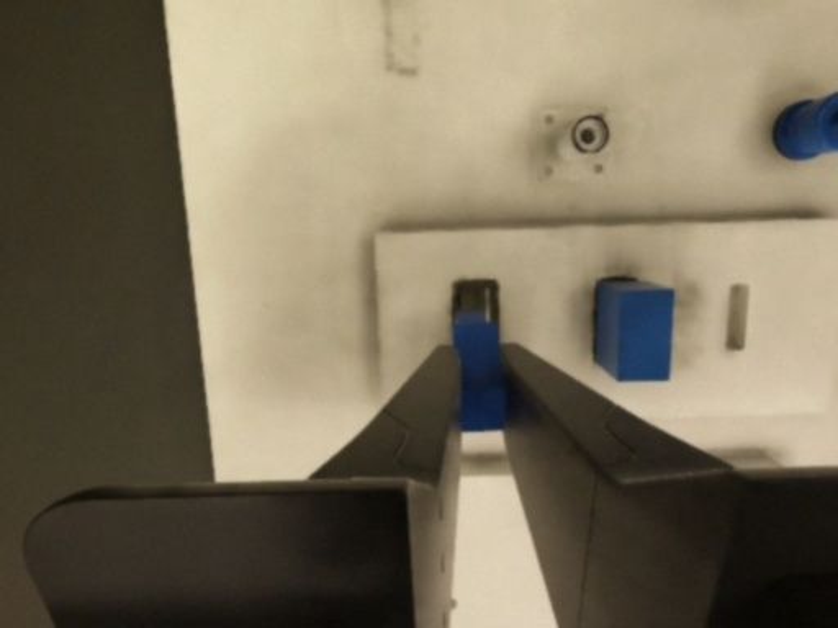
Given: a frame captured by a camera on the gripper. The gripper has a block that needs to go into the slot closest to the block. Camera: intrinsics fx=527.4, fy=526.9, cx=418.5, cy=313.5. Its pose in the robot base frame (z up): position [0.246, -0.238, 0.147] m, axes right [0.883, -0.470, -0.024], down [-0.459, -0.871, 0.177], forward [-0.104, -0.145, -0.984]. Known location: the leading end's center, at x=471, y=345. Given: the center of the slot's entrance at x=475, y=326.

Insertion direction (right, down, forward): [0.02, -0.18, 0.98]
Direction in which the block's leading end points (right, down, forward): [0.01, -0.41, 0.91]
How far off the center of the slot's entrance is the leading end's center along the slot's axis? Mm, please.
Hard to tell when looking along the axis: probably 9 to 24 mm. A side view would settle it.
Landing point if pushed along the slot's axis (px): x=467, y=335
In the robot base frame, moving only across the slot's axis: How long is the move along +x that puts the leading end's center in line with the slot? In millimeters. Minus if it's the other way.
2.8
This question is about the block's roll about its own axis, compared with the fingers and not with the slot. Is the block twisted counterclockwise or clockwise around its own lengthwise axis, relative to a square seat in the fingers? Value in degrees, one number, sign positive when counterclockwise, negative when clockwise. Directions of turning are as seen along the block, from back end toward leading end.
1
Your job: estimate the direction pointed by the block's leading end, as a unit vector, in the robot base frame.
[0.10, 0.22, -0.97]
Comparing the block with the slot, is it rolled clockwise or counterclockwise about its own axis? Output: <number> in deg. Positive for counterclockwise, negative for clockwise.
2
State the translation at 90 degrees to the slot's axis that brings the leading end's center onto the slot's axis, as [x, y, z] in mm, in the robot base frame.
[2.8, 1.1, 0.0]
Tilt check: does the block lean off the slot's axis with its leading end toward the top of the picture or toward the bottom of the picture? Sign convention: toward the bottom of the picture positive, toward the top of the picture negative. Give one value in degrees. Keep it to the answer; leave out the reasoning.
-14
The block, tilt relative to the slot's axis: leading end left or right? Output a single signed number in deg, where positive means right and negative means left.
-1
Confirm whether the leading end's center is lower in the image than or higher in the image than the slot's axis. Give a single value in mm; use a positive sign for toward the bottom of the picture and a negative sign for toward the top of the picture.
2.3
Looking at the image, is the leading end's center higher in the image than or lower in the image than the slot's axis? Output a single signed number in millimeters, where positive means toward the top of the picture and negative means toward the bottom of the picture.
-2.3
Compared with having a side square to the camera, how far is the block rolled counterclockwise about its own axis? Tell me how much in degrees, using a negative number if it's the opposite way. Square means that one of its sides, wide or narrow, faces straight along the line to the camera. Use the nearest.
-7
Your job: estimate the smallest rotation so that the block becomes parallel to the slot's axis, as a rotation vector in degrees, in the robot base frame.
[-13, 6, 0]
